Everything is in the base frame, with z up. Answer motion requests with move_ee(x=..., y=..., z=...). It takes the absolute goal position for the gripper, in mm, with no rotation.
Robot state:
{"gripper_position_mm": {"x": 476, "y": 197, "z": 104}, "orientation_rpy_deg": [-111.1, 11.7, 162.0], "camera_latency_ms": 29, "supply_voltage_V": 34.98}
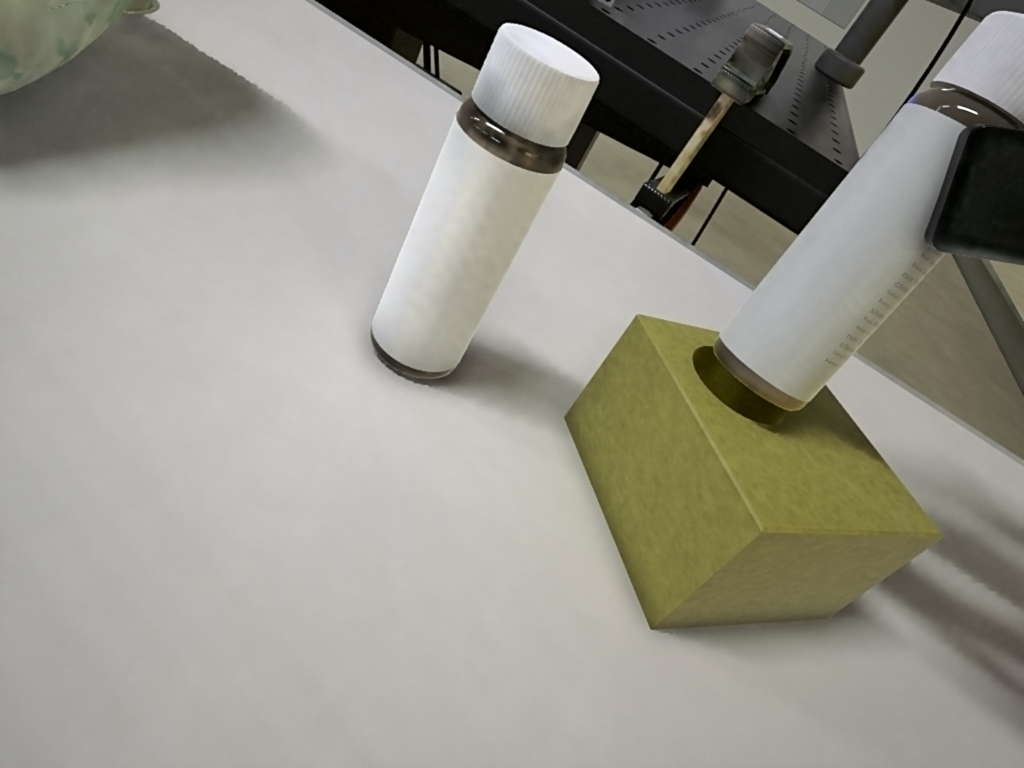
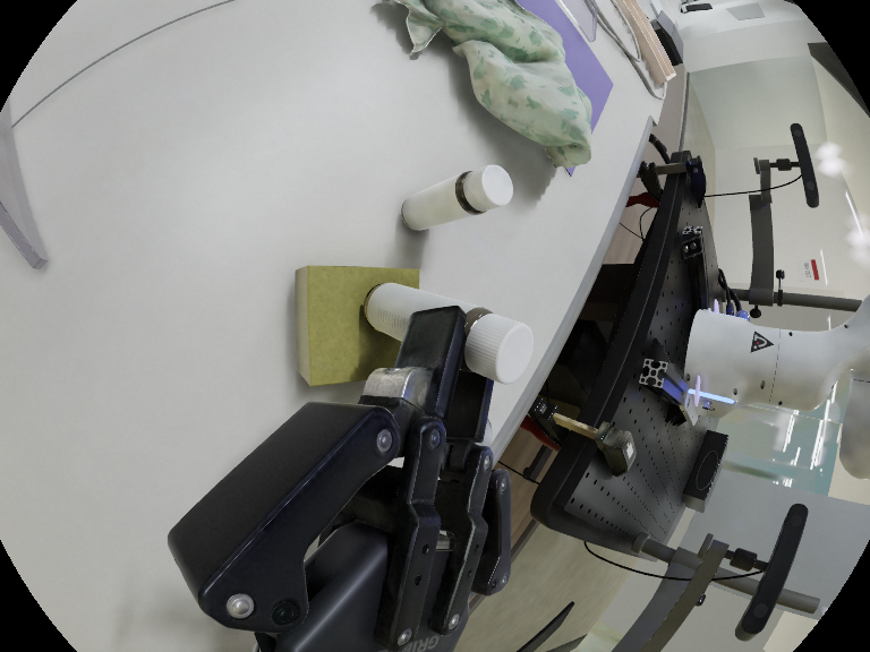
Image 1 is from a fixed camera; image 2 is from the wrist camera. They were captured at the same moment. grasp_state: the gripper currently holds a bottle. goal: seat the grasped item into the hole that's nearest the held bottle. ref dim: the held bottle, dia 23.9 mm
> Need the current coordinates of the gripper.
{"x": 476, "y": 197, "z": 104}
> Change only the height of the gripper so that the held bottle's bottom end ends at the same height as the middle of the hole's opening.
move_ee(x=476, y=197, z=100)
